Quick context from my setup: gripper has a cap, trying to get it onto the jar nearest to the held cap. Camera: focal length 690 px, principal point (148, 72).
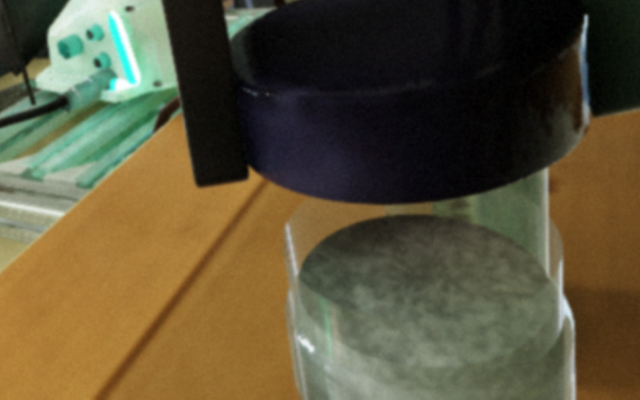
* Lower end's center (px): (398, 112)
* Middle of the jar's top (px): (417, 279)
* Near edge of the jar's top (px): (425, 367)
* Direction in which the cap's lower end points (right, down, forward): [0.25, 0.91, 0.34]
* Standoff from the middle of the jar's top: 30.6 mm
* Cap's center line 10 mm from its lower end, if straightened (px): (392, 43)
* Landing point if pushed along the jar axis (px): (415, 297)
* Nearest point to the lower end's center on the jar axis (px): (401, 99)
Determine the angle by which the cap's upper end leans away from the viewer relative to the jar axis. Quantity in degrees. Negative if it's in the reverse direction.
-2
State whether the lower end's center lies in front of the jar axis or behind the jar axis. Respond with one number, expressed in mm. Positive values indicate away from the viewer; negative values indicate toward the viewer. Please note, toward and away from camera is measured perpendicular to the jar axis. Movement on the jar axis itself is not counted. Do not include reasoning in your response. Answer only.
-4.5
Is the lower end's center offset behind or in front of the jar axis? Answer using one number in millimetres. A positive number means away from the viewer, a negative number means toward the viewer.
-4.5
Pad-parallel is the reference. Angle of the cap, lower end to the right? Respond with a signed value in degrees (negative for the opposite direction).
3
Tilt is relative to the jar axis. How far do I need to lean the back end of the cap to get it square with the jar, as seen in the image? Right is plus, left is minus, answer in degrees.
3°
